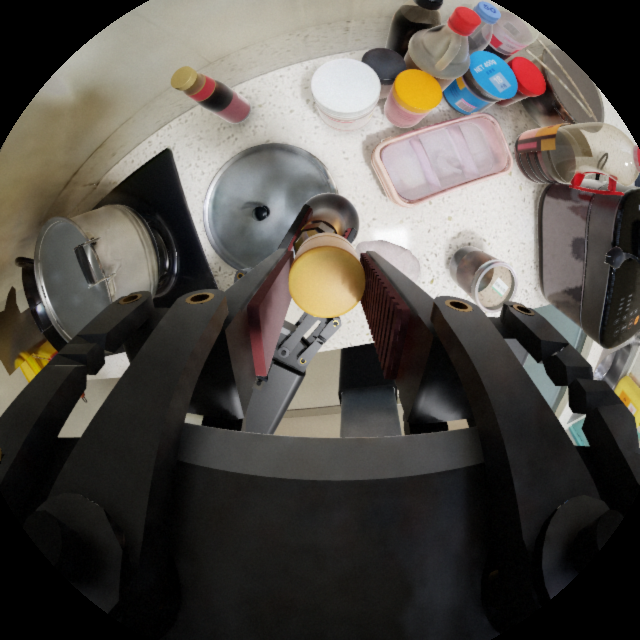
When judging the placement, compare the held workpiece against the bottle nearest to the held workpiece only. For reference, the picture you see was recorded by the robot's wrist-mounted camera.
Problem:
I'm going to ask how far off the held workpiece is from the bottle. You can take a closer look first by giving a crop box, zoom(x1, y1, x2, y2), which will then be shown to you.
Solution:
zoom(290, 190, 410, 310)
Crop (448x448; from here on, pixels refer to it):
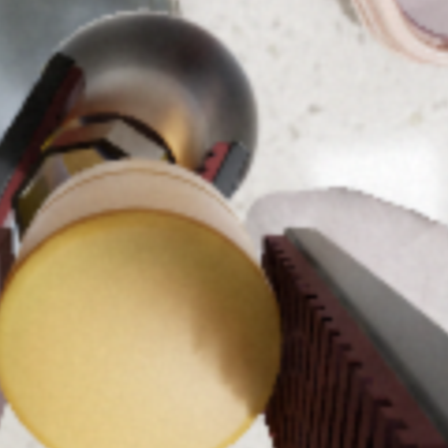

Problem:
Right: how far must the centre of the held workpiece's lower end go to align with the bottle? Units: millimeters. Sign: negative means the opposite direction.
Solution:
-10.7

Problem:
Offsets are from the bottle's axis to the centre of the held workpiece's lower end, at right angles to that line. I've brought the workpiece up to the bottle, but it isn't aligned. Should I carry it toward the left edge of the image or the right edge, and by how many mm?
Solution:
The left edge, 10.7 mm

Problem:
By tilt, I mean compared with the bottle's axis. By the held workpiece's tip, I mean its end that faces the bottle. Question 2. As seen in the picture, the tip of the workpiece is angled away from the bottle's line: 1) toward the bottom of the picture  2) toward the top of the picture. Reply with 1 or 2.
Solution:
2

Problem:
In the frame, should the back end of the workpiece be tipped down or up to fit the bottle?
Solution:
up

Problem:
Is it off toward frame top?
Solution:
No

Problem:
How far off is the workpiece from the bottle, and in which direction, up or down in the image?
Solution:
1.5 mm down

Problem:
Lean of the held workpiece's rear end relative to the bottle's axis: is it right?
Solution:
yes

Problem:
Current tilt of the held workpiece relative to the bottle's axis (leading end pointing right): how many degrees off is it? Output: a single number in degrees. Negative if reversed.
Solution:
-4

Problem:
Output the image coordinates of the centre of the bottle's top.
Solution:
(88, 215)

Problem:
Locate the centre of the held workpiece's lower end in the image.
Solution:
(136, 268)

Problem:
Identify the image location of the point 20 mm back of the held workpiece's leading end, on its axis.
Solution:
(136, 317)

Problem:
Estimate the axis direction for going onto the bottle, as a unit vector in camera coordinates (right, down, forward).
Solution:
[0.10, -0.47, 0.88]

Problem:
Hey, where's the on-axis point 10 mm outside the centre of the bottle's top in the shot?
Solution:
(81, 227)

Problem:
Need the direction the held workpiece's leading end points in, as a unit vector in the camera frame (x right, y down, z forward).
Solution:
[0.02, -0.51, 0.86]

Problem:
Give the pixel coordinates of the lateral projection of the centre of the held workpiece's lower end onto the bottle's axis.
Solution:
(63, 257)

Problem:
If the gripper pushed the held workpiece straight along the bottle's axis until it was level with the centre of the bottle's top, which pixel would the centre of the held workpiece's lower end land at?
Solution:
(149, 224)

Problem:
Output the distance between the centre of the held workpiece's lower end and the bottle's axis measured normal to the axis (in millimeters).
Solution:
10.8
